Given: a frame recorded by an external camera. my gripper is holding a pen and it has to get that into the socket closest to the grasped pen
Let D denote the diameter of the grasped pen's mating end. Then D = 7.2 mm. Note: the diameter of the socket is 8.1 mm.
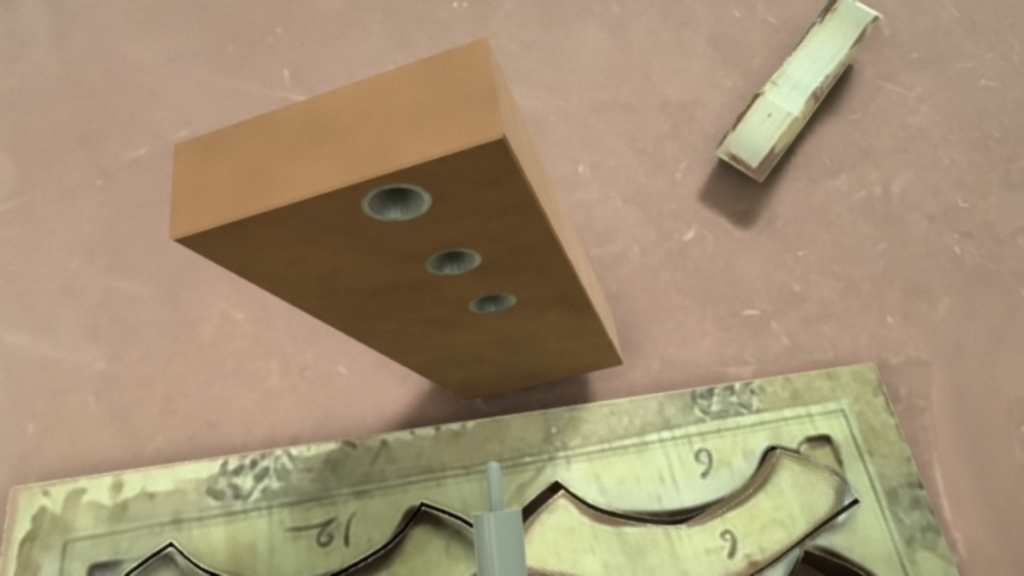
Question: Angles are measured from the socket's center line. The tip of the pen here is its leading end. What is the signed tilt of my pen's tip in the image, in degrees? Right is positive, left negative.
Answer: 3°
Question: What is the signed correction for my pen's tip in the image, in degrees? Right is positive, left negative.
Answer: -3°
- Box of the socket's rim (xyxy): [429, 251, 476, 272]
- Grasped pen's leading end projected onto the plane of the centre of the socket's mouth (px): (463, 255)
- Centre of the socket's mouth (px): (452, 262)
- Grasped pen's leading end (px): (492, 460)
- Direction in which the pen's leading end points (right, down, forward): [-0.09, -0.96, 0.25]
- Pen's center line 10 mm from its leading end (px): (498, 531)
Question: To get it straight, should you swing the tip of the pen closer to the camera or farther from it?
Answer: farther
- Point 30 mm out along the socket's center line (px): (476, 434)
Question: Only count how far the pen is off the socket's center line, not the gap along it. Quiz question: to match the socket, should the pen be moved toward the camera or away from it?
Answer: Away from it
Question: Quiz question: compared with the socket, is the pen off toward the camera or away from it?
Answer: Toward it
